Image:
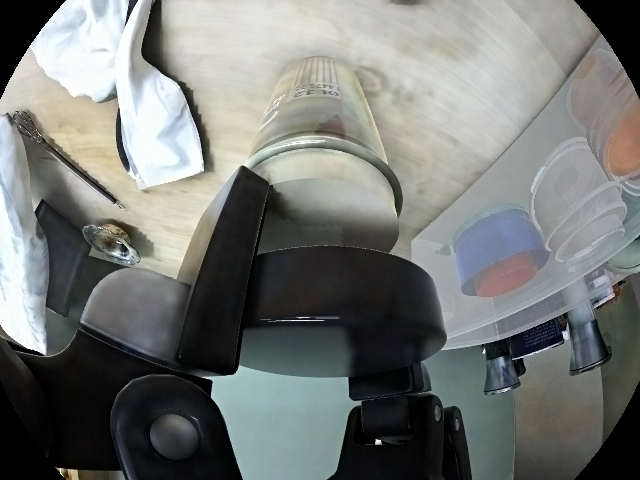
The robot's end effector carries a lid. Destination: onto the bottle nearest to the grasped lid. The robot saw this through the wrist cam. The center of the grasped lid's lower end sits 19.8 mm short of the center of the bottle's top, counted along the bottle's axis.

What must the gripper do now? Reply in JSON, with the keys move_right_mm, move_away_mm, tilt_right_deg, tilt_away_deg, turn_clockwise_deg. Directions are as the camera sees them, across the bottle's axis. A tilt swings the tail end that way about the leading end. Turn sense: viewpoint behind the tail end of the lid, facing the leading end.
{"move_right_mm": -2.7, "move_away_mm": 0.6, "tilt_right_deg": 0, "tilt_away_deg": 7, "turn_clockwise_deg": 0}
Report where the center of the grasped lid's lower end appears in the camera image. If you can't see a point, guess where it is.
x=325, y=313
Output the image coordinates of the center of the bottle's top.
x=314, y=241
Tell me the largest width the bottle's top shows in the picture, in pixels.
168 px
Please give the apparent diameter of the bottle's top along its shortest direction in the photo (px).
99 px
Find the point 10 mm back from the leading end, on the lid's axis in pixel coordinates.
x=325, y=356
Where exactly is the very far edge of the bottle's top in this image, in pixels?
x=315, y=277
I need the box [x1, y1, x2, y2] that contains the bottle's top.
[230, 177, 398, 277]
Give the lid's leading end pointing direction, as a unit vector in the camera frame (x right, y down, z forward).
[0.01, -0.76, 0.65]
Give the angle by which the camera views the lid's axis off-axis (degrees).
67 degrees
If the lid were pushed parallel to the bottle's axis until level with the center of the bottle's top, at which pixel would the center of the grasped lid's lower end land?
x=324, y=240
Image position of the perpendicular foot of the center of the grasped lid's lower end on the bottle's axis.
x=313, y=314
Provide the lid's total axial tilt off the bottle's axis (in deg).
7 degrees
